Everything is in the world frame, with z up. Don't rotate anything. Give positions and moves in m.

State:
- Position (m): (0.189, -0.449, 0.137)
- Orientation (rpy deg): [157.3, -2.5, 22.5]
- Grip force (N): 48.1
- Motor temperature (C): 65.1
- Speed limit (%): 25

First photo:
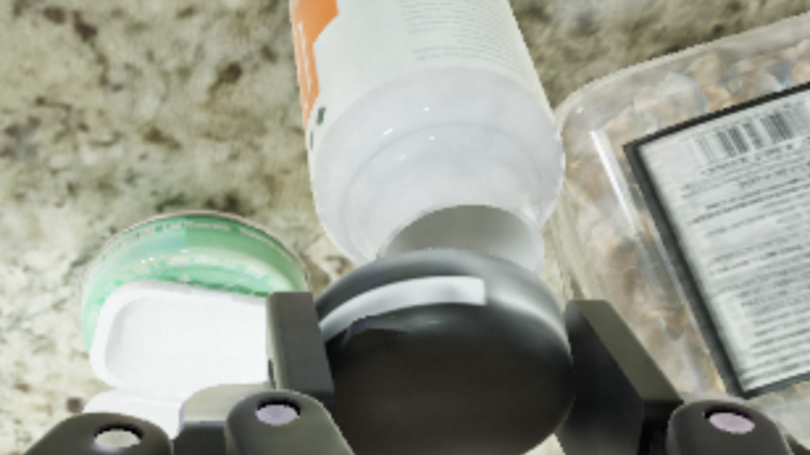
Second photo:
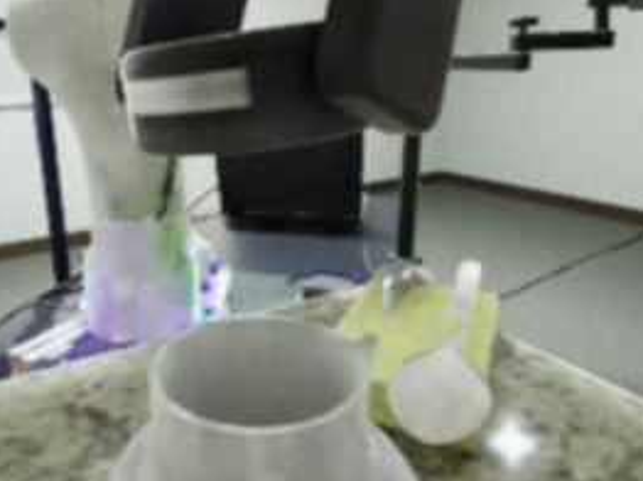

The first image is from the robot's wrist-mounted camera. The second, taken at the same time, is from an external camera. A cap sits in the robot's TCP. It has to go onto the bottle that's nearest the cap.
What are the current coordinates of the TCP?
(0.189, -0.449, 0.137)
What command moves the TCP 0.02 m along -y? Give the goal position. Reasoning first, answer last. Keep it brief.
Now at (0.189, -0.449, 0.137)
Move by (0.000, -0.020, 0.000)
x: 0.189 + 0.000 = 0.189
y: -0.449 - 0.020 = -0.469
z: 0.137 + 0.000 = 0.137
=> (0.189, -0.469, 0.137)
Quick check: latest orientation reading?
[157.3, -2.5, 22.5]
